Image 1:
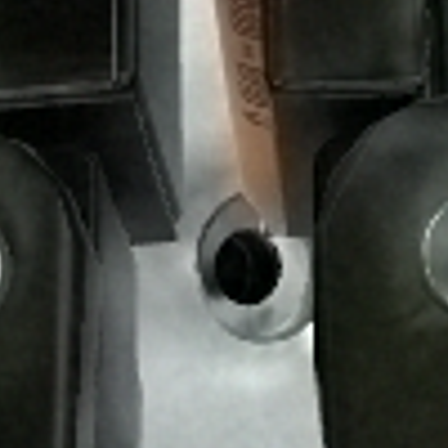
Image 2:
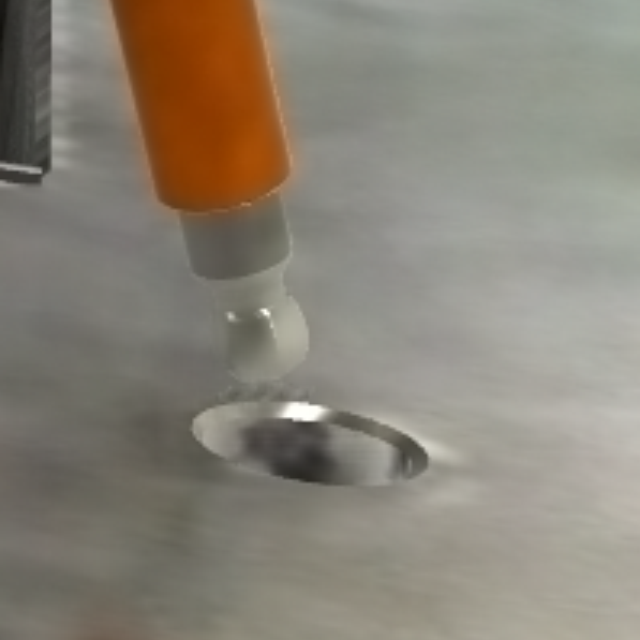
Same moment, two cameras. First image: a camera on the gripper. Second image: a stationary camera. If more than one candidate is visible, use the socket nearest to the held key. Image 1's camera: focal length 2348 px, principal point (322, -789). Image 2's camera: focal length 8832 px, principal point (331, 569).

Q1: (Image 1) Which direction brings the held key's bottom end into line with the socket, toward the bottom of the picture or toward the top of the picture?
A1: down
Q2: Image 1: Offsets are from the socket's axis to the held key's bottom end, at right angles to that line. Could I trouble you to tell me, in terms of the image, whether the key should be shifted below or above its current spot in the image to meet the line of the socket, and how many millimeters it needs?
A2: Below, 4 mm
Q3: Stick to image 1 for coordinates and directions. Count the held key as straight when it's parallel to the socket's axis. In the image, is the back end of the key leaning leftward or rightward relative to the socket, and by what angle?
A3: Leftward, 16°
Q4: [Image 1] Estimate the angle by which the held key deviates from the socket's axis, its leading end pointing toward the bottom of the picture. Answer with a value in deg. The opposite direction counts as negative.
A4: 14
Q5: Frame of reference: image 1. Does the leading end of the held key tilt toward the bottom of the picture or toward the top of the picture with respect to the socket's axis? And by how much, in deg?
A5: down, 14 degrees
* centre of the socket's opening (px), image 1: (264, 264)
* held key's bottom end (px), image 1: (286, 214)
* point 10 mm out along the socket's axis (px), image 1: (291, 260)
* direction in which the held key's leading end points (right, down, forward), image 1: [0.02, 0.64, 0.77]
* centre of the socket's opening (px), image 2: (310, 443)
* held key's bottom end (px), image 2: (266, 367)
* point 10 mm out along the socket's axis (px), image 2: (337, 271)
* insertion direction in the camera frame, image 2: [-0.15, 0.93, 0.33]
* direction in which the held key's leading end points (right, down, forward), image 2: [0.20, 0.88, 0.44]
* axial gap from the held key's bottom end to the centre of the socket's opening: 3 mm
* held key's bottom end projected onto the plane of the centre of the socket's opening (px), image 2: (258, 417)
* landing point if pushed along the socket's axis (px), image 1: (278, 215)
